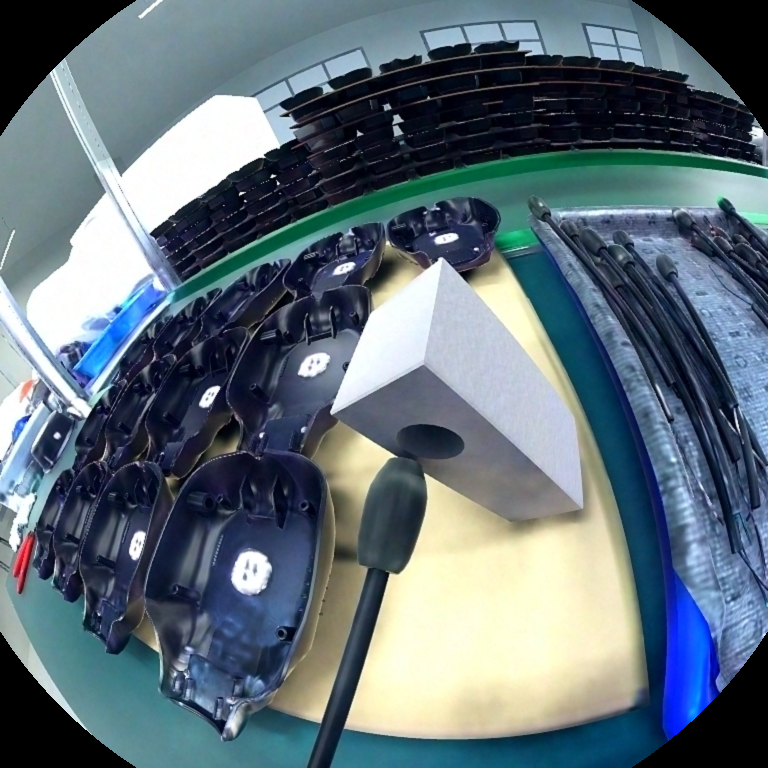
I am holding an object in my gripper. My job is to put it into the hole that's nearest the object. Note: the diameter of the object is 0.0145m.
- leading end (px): [404, 465]
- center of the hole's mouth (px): [430, 443]
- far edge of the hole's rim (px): [426, 458]
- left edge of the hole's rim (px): [396, 437]
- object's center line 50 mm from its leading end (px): [354, 664]
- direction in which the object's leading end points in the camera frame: [0.23, -0.77, 0.60]
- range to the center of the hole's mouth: 7.2 cm
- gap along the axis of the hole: 2 mm
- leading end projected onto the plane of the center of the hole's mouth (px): [406, 459]
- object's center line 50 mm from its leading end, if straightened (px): [355, 665]
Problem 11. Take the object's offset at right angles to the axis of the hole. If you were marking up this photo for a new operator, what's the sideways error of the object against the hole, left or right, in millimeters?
Left, 5 mm
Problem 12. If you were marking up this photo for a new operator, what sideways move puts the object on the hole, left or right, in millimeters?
Right, 5 mm
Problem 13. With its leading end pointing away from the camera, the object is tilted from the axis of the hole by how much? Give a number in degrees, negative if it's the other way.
-1
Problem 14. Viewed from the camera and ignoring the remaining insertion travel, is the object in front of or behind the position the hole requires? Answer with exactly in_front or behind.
behind
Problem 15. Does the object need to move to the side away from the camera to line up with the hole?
No
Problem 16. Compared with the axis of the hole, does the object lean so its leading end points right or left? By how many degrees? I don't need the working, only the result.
0 deg
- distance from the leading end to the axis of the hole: 12 mm
